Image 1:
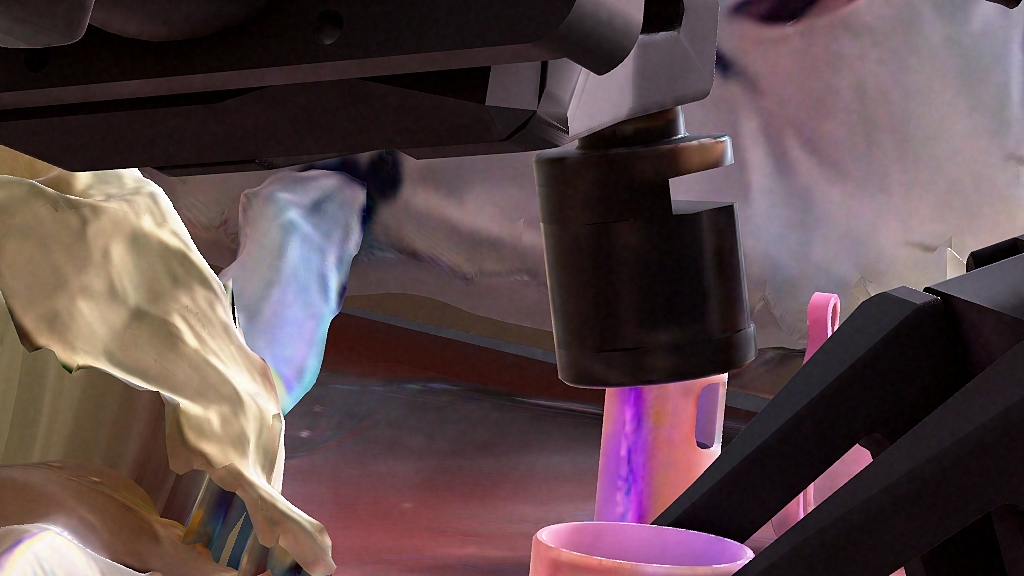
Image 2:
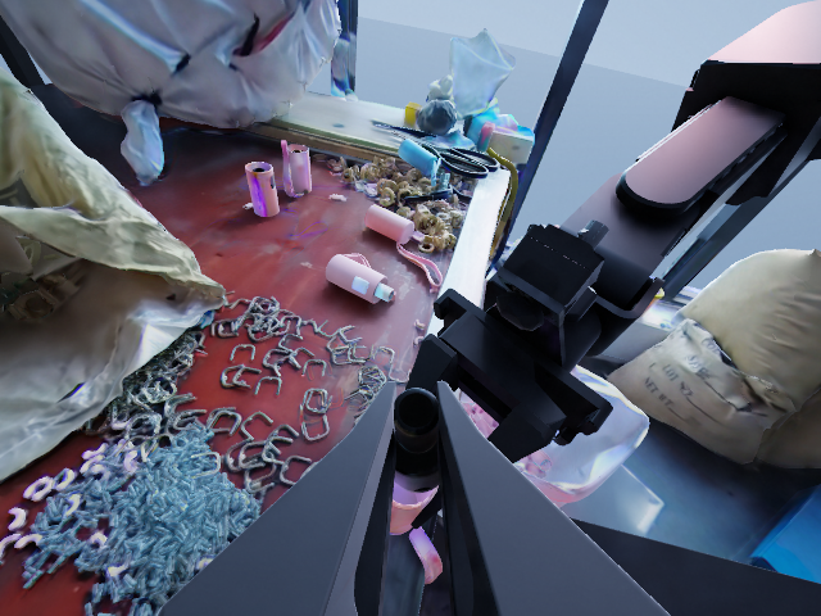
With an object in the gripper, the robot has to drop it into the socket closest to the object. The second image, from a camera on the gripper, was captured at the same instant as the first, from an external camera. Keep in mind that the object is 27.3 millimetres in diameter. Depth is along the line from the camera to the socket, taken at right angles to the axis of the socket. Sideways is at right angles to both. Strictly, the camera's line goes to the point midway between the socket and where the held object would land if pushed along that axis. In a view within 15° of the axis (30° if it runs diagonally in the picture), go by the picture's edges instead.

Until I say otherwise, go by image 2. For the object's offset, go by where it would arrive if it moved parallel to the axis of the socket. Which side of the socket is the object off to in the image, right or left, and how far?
Right, 1 mm
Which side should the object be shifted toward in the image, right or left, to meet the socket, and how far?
Left, 1 mm
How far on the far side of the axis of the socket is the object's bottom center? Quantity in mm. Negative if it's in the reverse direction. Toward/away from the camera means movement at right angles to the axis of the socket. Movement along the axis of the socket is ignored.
-1
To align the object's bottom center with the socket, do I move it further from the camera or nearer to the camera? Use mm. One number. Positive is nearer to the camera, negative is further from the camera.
-1
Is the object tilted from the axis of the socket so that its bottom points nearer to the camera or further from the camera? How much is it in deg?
10° further
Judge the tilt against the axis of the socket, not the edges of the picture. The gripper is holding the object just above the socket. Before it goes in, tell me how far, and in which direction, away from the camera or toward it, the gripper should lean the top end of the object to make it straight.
10 degrees, away from the camera
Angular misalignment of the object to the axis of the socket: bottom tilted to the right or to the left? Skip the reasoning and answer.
Right
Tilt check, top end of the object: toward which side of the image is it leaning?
Left
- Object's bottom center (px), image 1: (658, 371)
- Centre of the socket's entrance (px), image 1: (644, 544)
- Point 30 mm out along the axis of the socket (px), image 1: (664, 328)
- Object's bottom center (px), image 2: (418, 456)
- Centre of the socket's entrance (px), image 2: (408, 471)
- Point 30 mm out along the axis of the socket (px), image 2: (418, 446)
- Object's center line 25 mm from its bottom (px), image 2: (417, 438)
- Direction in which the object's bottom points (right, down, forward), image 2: [0.03, 0.62, 0.78]
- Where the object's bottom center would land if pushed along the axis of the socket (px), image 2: (409, 476)
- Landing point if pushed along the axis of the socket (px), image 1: (642, 546)
